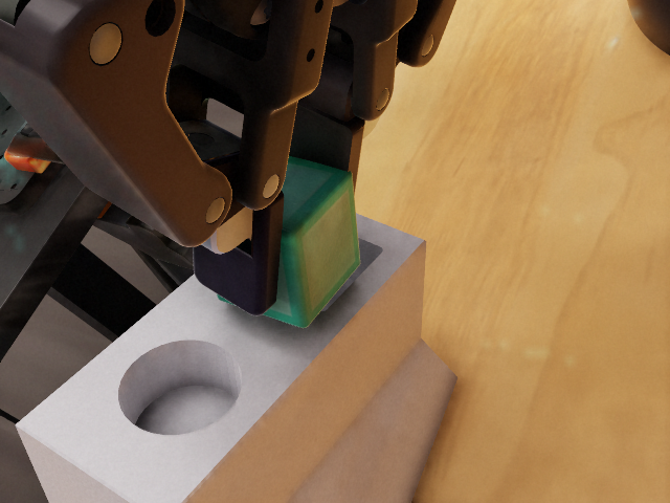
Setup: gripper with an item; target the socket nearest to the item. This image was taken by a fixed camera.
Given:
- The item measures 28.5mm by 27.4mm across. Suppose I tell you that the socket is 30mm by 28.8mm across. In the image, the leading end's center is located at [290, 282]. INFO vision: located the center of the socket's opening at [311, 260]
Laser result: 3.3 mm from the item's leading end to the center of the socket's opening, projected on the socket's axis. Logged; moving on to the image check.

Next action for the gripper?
Swing the item's rear end 3° to the right and 3° nearer to the camera, pivoting on its leading end. Roll it 4° clockwise, as seen from its rear end. Shift the item 6.0 mm to the right and 11.8 mm further from the camera. Then slide it straight in.
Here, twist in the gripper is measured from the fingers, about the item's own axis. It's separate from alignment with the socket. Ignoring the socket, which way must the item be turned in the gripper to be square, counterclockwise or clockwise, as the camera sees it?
It must be turned clockwise in the gripper.
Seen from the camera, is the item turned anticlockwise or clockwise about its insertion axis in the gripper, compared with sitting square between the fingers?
Anticlockwise
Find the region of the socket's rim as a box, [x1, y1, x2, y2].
[235, 214, 385, 313]
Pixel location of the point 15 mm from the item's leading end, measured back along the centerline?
[282, 235]
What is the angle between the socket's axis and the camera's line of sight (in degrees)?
49°
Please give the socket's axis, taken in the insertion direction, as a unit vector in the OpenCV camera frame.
[0.03, 0.76, 0.65]
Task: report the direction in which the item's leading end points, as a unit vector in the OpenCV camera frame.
[0.09, 0.79, 0.60]
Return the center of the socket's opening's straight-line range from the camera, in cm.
22.8 cm
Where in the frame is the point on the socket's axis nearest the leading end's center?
[310, 251]
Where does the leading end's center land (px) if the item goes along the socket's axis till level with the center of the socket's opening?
[291, 291]
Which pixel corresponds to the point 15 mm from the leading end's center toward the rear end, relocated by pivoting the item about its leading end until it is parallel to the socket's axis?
[286, 237]
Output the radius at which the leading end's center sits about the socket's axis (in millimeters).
13.2 mm
